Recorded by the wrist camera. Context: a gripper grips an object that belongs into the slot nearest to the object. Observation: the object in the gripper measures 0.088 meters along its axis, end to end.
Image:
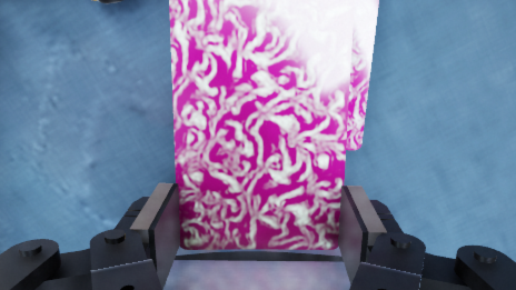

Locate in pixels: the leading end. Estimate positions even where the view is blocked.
[259, 249]
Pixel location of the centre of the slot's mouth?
[258, 256]
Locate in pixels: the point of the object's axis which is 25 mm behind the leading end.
[260, 181]
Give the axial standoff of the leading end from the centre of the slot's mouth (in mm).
5.4
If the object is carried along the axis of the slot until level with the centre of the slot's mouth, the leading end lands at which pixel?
[259, 262]
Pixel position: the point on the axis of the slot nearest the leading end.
[259, 243]
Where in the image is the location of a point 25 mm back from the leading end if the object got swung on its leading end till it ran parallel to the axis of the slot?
[260, 184]
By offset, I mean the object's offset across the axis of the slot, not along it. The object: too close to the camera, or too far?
Too close
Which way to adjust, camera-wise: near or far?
Far.
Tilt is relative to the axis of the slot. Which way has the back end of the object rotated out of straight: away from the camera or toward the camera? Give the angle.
Away from the camera, 6°
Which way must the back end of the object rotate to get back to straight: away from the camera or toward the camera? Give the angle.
Toward the camera, 6°
